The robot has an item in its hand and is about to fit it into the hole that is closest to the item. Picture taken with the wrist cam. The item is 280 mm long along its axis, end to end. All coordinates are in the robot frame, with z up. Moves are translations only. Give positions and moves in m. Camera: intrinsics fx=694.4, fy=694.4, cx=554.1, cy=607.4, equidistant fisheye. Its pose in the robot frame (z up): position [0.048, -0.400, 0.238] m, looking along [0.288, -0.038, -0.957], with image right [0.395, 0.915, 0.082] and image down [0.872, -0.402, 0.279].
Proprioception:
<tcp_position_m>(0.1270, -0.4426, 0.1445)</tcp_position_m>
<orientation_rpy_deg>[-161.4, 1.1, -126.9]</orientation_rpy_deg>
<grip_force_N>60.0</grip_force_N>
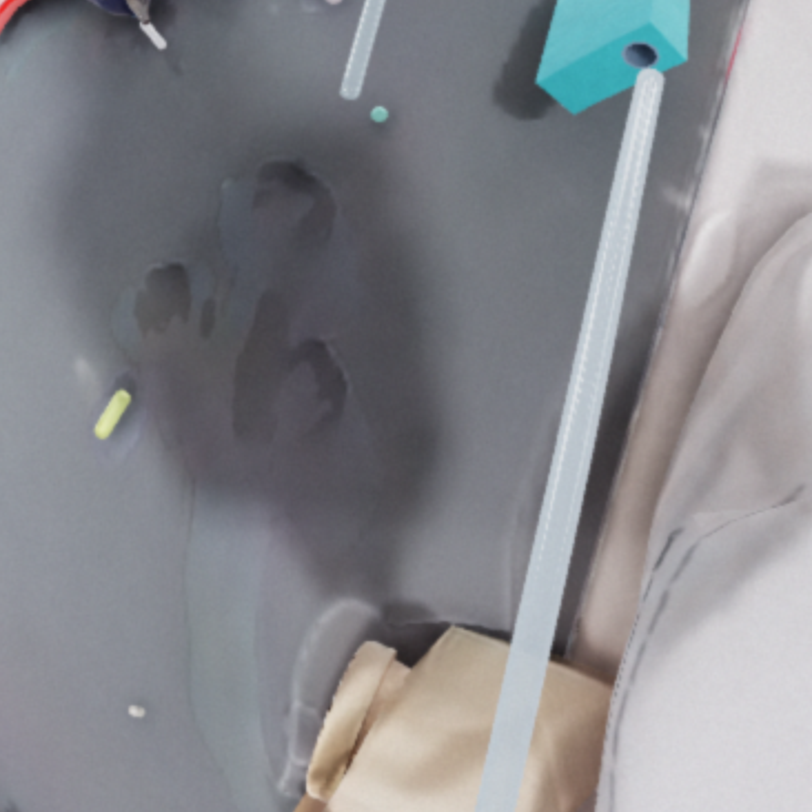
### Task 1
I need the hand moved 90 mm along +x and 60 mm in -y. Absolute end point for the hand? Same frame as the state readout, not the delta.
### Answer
(0.2170, -0.5026, 0.1445)

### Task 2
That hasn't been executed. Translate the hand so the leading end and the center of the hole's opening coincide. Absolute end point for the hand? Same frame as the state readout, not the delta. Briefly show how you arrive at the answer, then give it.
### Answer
Now at (0.1270, -0.4426, 0.1445)
Move by (-0.0046, -0.0019, 0.0038)
x: 0.1270 - 0.0046 = 0.1224
y: -0.4426 - 0.0019 = -0.4445
z: 0.1445 + 0.0038 = 0.1483
=> (0.1224, -0.4445, 0.1483)
